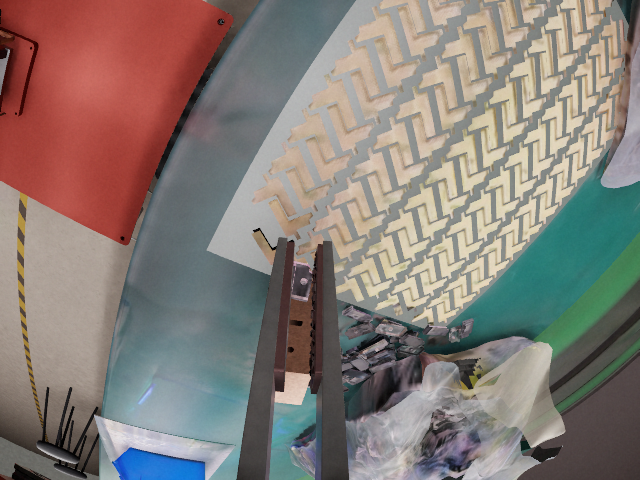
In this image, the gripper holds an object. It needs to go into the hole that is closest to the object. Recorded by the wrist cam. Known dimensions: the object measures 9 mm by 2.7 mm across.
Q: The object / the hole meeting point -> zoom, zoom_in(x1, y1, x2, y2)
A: zoom_in(250, 240, 360, 350)
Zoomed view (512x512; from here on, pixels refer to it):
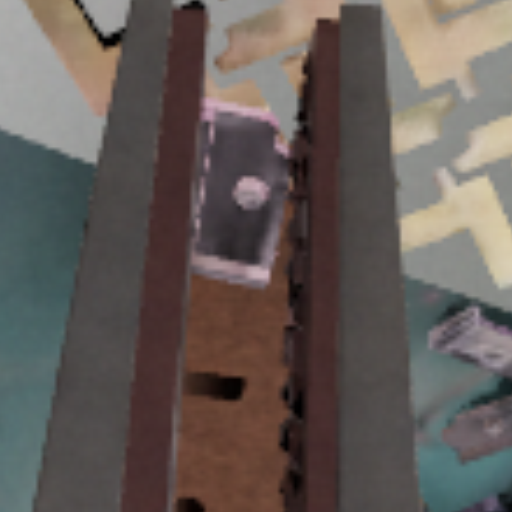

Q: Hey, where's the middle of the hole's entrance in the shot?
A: (198, 383)

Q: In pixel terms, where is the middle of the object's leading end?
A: (224, 270)

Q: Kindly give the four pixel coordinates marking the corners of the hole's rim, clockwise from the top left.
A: (153, 365), (245, 378), (243, 402), (150, 389)

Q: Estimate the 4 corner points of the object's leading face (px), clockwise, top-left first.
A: (182, 250), (271, 270), (267, 290), (176, 270)

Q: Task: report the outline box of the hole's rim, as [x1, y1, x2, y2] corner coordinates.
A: [150, 365, 245, 402]

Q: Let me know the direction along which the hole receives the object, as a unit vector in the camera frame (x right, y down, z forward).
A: [-0.19, 0.80, 0.57]

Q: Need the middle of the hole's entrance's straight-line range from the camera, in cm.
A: 16.0 cm

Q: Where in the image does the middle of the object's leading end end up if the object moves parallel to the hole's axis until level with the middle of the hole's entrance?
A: (203, 369)

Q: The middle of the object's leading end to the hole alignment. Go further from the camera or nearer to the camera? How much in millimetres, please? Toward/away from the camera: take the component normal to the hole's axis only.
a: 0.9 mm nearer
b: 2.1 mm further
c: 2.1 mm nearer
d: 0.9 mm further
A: c

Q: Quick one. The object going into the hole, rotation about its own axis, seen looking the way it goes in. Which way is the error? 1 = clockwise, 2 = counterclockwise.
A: 1

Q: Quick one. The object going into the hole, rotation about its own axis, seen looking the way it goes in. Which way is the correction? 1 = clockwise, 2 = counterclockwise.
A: 2

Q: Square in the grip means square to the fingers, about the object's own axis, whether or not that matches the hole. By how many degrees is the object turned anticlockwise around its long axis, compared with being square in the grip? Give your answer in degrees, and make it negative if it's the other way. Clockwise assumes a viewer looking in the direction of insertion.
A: -8

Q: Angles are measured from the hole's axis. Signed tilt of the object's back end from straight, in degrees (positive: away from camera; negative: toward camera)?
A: -4°
